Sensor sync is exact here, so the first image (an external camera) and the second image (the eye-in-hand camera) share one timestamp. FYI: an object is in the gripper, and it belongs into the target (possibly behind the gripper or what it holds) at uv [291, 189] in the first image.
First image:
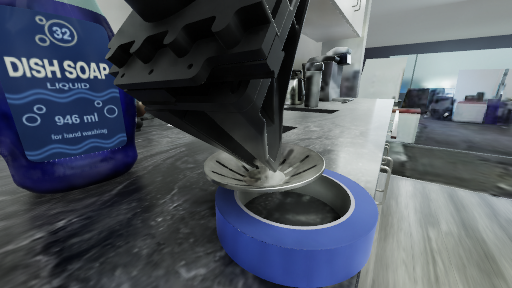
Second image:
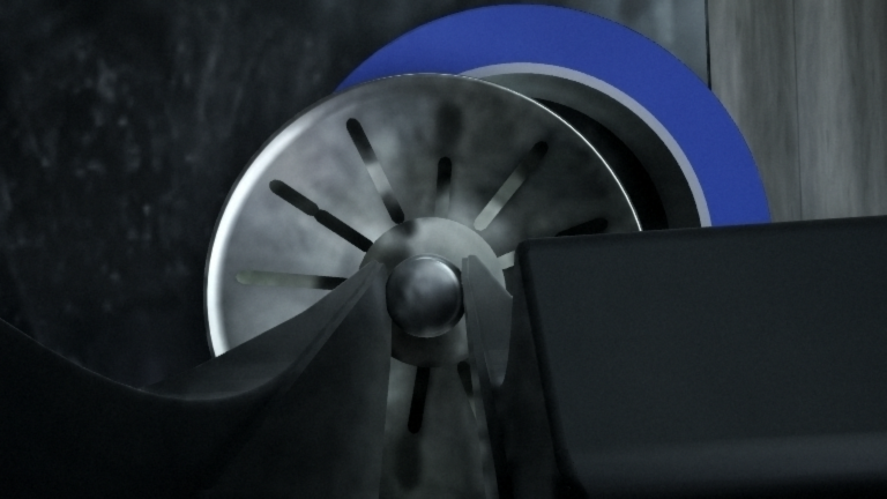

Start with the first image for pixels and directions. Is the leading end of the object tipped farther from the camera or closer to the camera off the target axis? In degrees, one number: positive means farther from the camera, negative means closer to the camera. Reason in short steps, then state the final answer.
If it were straight, the object would be seen about 64° from end-on
It's seen about 62° from end-on
Its tail end leans 64 - 62 = 2° closer to the camera, so its leading end points farther from the camera
=> 2
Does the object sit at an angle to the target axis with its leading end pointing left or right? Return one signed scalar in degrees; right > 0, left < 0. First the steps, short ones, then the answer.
Leading end at [264, 179]
10 mm back along its center line: [263, 167]
If it were straight, that would be at [264, 166]
The difference has a component of 0.6 px left
At about 1.39 px/mm, that's 0.6 / 1.39 = 0.4 mm
Its tail end leans asin(0.4 / 10) = 2° that way, so its leading end points right
=> 2
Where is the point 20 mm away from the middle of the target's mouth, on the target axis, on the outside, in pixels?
[293, 163]
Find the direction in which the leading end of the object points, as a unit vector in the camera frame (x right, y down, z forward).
[0.05, 0.95, 0.30]
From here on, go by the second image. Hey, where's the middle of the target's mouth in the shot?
[521, 256]
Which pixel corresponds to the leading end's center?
[430, 290]
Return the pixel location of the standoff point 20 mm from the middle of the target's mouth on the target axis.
[531, 257]
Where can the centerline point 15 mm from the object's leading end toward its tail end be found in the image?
[425, 298]
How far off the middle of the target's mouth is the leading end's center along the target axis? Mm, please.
5.0 mm
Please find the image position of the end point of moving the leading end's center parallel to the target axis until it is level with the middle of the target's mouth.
[430, 289]
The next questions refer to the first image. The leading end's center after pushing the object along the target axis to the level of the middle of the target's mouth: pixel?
[263, 185]
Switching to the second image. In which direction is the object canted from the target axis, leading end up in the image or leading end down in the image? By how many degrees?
Up, 3°
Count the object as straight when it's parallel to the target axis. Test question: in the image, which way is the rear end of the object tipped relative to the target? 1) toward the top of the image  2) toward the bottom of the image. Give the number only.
2
